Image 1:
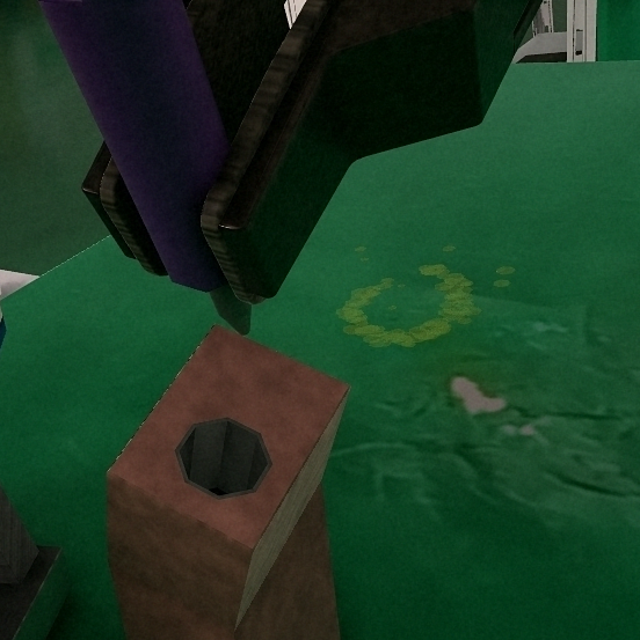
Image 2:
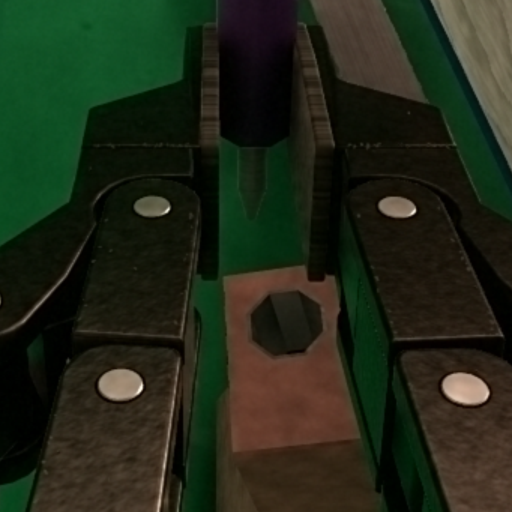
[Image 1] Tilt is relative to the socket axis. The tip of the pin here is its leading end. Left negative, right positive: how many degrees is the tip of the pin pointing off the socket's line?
17°

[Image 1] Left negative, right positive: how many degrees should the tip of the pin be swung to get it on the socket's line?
-17°

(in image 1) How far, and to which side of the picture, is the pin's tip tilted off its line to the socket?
17° to the right

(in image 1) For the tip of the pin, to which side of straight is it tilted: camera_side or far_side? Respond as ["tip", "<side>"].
["tip", "far_side"]
